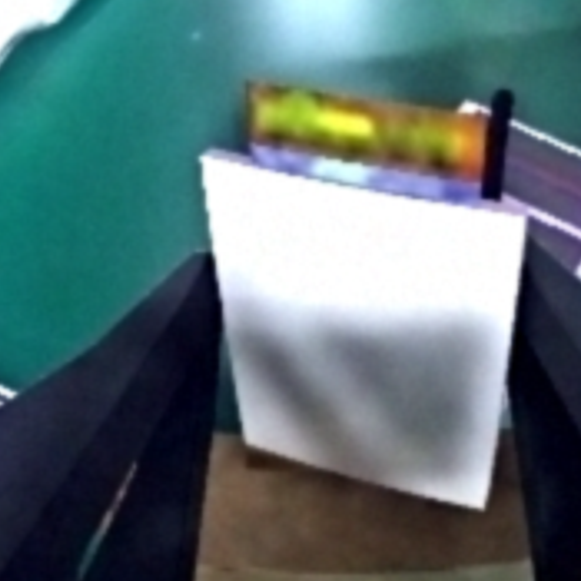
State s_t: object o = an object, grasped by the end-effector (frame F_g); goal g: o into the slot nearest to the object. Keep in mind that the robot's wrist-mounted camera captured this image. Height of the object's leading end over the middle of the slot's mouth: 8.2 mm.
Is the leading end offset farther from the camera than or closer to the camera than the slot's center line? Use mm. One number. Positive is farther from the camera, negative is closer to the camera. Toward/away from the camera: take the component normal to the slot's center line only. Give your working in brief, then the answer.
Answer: Leading end at (362, 474), slot at (367, 461)
Gap along the axis ≈ 8.2 mm
Pushed straight in, it lands at (362, 488)
Its miss has a component of 26.7 px closer to the camera
Scale that way ≈ 4.76 px/mm
Offset = 26.7 / 4.76 = 5.6 mm
Answer: -5.6
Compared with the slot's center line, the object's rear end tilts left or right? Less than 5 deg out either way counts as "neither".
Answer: neither
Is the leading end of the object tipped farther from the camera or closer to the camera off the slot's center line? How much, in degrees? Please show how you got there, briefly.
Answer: Leading end at (362, 474)
50 mm back along its center line: (359, 265)
If it were straight, that would be at (364, 342)
The difference has a component of 84.5 px farther from the camera
At about 6.33 px/mm, that's 84.5 / 6.33 = 13.3 mm
Its rear end leans asin(13.3 / 50) = 15° that way, so its leading end points closer to the camera
Answer: 15 deg closer
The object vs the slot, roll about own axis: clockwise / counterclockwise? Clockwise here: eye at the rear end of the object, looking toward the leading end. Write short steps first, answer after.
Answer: Across its leading end, its midline runs from (248, 438) to (485, 504)
Matched to the slot, that would run from (235, 472) to (488, 467)
So it's rolled about 22° clockwise
Answer: clockwise
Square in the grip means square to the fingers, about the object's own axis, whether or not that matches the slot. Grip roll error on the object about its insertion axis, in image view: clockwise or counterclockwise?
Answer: clockwise
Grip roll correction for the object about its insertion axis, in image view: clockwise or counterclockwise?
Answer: counterclockwise
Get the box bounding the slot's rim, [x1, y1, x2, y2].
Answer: [244, 446, 489, 469]
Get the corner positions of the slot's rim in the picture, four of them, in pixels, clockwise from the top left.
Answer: (245, 451), (487, 446), (489, 464), (244, 469)
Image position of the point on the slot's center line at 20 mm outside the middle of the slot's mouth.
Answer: (368, 421)
